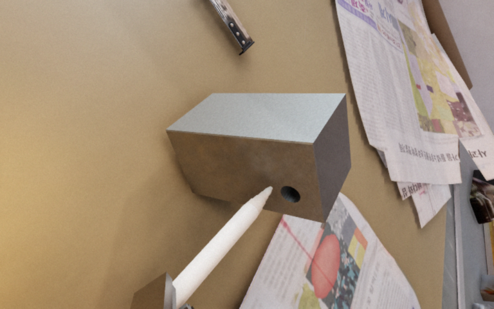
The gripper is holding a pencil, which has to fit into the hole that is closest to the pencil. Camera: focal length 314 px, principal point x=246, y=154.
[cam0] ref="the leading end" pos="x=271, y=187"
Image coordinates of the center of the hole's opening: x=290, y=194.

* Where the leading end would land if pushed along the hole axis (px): x=273, y=184
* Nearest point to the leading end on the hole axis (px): x=288, y=197
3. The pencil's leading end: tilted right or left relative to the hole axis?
Right
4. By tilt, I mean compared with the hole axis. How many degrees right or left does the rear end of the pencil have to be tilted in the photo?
5° right.
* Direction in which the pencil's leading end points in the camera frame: [0.57, -0.52, 0.63]
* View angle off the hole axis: 50°
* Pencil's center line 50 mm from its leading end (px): x=201, y=266
